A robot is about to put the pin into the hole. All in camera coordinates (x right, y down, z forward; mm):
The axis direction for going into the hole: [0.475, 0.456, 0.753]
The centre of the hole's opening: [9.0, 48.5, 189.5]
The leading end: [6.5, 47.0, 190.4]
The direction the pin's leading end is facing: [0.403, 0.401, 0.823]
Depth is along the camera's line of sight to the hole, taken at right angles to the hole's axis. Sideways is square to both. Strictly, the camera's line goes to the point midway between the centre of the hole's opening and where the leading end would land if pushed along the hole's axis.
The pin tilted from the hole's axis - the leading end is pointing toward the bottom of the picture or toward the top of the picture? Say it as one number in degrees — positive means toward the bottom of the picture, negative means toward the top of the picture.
-1
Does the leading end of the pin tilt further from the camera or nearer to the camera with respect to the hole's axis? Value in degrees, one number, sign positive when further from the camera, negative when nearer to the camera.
6
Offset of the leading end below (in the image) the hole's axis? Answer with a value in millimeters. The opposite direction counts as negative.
-0.2
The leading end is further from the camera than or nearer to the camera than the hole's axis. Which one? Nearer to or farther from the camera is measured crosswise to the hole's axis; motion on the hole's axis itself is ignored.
further
